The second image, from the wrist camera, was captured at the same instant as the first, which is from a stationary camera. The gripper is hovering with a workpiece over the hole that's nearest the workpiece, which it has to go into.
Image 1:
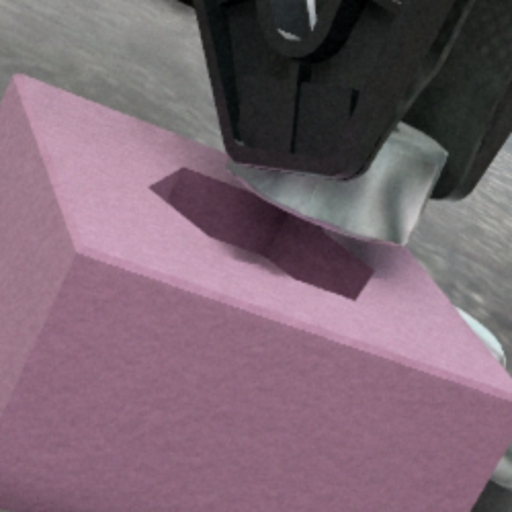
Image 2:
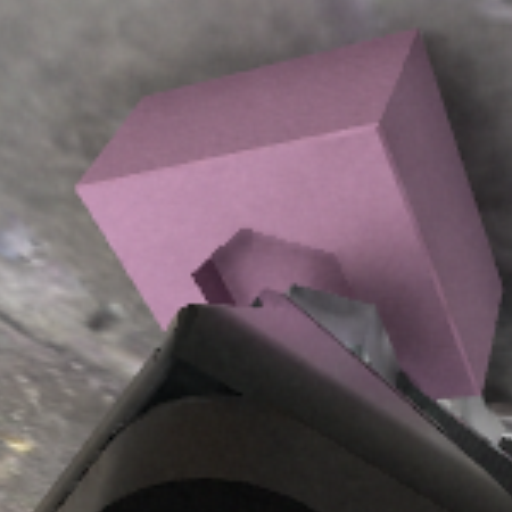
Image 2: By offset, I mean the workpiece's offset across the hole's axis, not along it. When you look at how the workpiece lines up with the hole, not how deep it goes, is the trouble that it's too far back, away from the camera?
Yes

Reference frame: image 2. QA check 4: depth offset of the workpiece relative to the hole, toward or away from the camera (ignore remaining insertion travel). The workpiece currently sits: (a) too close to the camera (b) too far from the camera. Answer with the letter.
b

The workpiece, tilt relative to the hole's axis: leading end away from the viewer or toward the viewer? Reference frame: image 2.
away

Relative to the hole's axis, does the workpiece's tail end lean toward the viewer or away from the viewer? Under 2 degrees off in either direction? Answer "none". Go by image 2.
toward
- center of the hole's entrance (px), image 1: (265, 230)
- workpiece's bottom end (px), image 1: (320, 206)
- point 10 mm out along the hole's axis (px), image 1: (311, 138)
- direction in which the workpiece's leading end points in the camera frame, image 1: [-0.37, 0.89, 0.27]
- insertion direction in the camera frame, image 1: [-0.44, 0.84, 0.32]
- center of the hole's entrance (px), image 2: (277, 299)
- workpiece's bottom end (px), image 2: (323, 343)
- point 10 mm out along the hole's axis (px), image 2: (255, 350)
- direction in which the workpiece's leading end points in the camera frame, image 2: [0.25, -0.64, 0.73]
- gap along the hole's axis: 2.7 mm
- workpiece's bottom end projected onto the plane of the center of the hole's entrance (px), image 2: (328, 330)
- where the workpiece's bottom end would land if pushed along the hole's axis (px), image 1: (307, 230)

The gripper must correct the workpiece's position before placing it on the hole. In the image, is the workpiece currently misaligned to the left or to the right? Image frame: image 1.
To the right

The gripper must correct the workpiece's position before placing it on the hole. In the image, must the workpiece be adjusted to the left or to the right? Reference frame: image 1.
To the left
